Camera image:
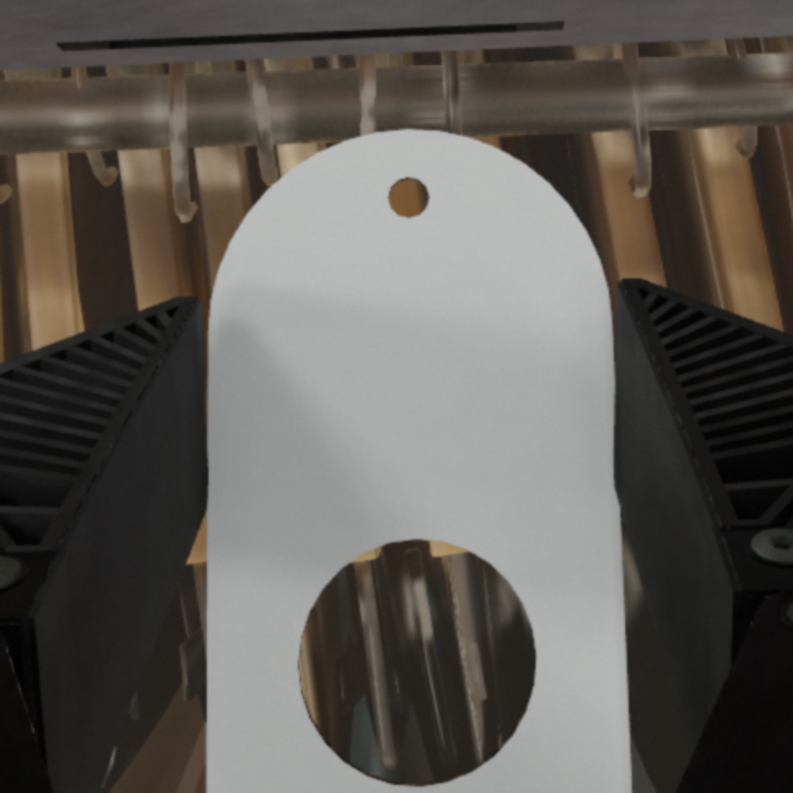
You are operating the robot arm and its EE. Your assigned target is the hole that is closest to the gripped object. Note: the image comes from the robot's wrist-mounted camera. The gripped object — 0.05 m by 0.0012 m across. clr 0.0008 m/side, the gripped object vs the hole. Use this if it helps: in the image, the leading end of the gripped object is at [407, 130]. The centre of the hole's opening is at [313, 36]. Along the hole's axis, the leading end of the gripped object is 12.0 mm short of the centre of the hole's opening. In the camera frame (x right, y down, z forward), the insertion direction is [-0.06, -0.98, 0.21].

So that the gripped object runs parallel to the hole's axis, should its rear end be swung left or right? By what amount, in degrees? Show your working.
Leading end at [407, 130]
50 mm back along its center line: [415, 534]
If it were straight, that would be at [424, 534]
The difference has a component of 8.8 px left
At about 8.31 px/mm, that's 8.8 / 8.31 = 1.1 mm
Its rear end leans asin(1.1 / 50) = 1° that way, so its leading end points right
Answer: 1° right

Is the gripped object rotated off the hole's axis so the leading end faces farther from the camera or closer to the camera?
Closer
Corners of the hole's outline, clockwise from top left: [104, 41], [517, 24], [517, 31], [109, 48]
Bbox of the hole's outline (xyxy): [104, 24, 517, 48]
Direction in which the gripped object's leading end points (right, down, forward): [-0.03, -0.99, 0.17]
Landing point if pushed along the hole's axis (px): [403, 39]
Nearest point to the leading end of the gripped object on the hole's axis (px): [316, 128]
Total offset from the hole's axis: 11.7 mm
